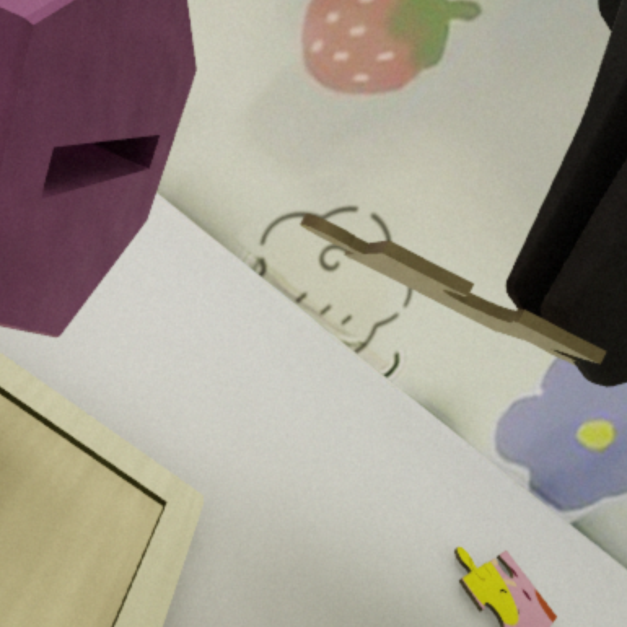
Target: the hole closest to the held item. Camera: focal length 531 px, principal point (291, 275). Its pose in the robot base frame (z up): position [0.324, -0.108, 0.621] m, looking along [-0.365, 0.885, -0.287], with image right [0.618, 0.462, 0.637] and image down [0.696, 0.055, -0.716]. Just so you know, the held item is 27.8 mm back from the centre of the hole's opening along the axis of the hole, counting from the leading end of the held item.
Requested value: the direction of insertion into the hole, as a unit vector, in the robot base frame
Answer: [-0.84, -0.46, -0.29]
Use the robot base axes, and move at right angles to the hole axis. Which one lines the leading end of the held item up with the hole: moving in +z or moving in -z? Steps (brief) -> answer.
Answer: Move down in the image ≈ 3.1 mm, along [0.36, -0.06, -0.93]
Move away from the camera ≈ -0.2 mm, along [-0.41, 0.88, -0.21]
z: 3.1 × -0.93 + -0.2 × -0.21 = -2.8 mm
=> -z
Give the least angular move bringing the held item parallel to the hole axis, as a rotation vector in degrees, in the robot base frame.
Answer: [3, -3, -3]
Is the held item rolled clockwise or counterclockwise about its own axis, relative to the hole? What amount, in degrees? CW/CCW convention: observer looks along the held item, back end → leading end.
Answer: Clockwise, 18°
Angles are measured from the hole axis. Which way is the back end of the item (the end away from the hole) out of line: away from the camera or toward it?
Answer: Away from the camera
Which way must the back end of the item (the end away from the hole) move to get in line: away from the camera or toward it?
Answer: Toward it
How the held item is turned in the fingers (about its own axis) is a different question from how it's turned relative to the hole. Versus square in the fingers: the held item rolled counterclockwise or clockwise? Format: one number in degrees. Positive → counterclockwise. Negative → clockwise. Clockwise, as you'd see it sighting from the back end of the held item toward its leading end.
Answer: 1
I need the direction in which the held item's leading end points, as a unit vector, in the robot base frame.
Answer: [-0.83, -0.51, -0.22]
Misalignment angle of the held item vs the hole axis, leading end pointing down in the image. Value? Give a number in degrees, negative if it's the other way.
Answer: -3
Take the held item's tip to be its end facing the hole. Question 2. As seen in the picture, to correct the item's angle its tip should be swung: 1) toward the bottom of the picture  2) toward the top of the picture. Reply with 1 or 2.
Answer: 1
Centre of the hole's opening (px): (112, 160)
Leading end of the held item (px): (302, 218)
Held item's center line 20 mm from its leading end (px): (425, 281)
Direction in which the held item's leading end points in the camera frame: [-0.89, -0.44, -0.09]
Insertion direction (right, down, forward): [-0.92, -0.40, -0.02]
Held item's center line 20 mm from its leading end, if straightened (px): (431, 274)
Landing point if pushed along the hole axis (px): (121, 139)
